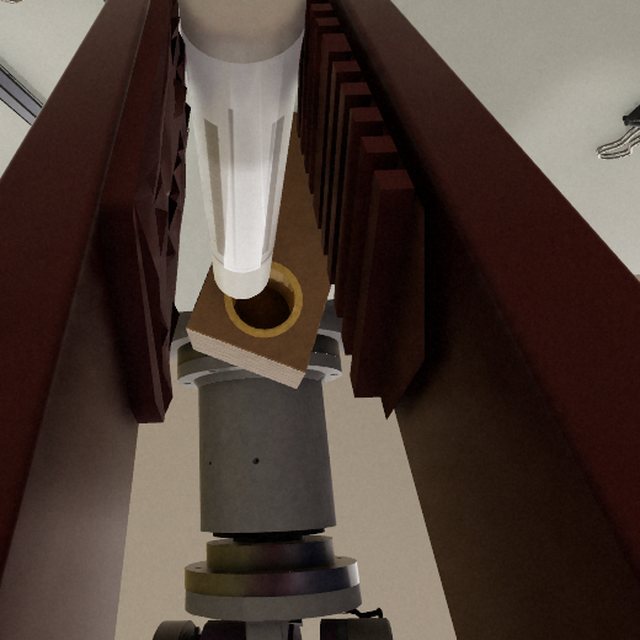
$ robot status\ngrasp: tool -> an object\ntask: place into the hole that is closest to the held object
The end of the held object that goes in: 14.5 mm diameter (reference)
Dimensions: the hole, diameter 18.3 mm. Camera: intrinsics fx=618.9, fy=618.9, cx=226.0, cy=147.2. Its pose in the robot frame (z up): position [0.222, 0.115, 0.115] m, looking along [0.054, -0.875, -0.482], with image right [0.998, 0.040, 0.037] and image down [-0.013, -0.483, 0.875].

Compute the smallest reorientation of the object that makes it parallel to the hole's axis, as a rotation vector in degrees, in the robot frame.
[-1, 0, 0]
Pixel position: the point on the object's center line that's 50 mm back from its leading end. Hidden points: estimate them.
[242, 194]
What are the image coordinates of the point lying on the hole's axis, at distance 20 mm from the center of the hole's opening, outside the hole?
[265, 277]
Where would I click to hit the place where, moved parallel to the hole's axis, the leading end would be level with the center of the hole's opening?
[241, 295]
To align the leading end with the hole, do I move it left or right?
Right
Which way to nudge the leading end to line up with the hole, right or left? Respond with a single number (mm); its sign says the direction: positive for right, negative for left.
6.3
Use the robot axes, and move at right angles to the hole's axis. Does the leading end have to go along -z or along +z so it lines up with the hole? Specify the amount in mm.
+z, 0.8 mm
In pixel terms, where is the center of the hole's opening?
[263, 297]
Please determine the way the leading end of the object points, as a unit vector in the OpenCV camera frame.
[0.02, 0.47, 0.88]
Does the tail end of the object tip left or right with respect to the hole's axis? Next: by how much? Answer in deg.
0°
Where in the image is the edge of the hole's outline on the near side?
[262, 329]
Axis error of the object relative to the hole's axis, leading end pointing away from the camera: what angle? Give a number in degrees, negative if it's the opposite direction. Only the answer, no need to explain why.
1
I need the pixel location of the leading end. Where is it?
[241, 272]
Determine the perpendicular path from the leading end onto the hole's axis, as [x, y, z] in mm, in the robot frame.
[6.3, 0.4, 0.8]
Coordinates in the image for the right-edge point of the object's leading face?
[269, 273]
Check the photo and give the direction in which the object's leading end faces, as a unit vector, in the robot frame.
[0.06, -1.00, -0.01]
